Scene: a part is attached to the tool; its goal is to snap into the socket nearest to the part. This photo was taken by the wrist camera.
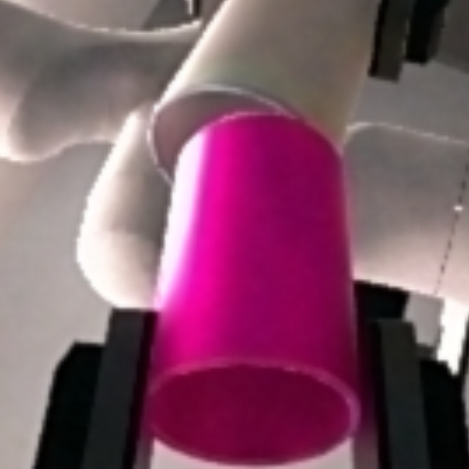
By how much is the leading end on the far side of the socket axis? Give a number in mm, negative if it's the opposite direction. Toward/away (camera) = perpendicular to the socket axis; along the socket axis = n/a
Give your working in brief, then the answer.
Leading end at (261, 161), socket at (237, 159)
Gap along the axis ≈ 3.8 mm
Pushed straight in, it lands at (267, 147)
Its miss has a component of 23.2 px nearer to the camera
Scale that way ≈ 3.7 px/mm
Offset = 23.2 / 3.7 = 6.3 mm
So: -6.3
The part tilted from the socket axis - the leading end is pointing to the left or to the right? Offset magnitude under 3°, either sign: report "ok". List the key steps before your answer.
Leading end at (261, 161)
50 mm back along its center line: (253, 405)
If it were straight, that would be at (164, 389)
The difference has a component of 87.2 px to the right
At about 6.78 px/mm, that's 87.2 / 6.78 = 12.9 mm
Its rear end leans asin(12.9 / 50) = 15° that way, so its leading end points to the left
So: left
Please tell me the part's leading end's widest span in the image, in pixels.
151
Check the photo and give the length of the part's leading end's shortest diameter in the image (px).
105
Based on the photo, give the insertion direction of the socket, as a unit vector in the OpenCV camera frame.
[0.33, -0.61, 0.72]
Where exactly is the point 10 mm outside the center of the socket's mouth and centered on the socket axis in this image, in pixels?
(220, 197)
